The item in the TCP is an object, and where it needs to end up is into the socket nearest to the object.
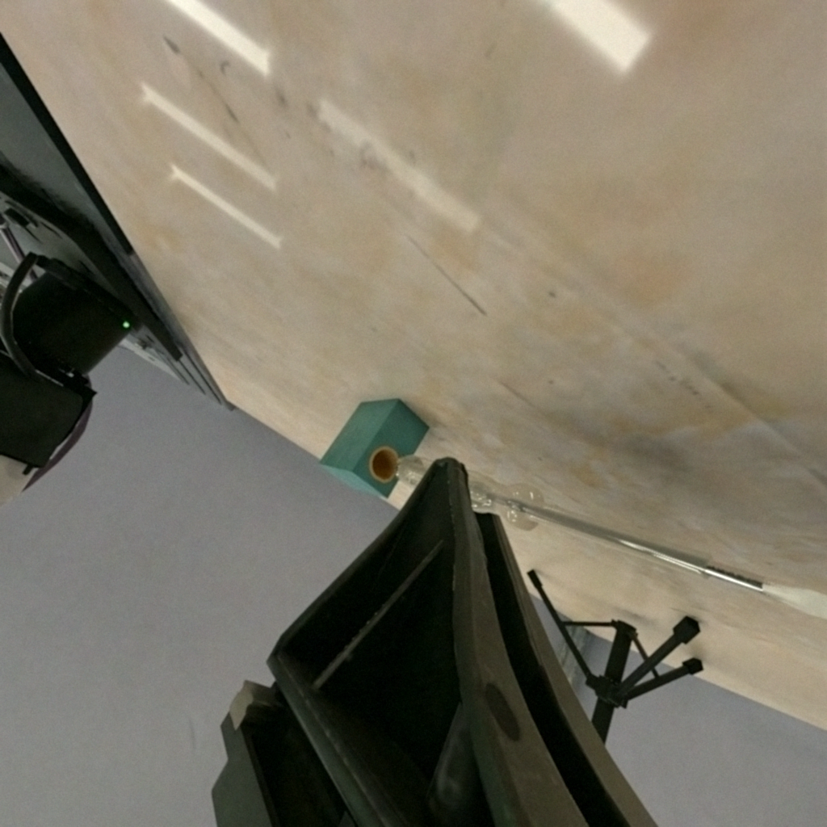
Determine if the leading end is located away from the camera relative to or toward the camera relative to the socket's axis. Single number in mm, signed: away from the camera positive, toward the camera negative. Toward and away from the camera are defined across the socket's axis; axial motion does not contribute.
-6.4

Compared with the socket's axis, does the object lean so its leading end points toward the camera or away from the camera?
Away

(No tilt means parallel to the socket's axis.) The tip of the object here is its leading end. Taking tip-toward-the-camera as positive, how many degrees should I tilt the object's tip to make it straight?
3 degrees

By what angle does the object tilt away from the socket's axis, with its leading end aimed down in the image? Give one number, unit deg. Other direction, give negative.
-4

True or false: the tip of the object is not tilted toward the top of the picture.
False
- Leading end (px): (404, 468)
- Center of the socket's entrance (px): (384, 464)
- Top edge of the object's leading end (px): (407, 455)
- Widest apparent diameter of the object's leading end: 27 px
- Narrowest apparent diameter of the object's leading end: 22 px
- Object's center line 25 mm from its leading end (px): (435, 478)
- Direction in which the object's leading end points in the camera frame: [-0.53, -0.04, 0.85]
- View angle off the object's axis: 32 deg
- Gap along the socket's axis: 28.9 mm
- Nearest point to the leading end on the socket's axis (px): (415, 470)
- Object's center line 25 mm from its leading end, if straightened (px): (438, 474)
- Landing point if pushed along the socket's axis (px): (374, 462)
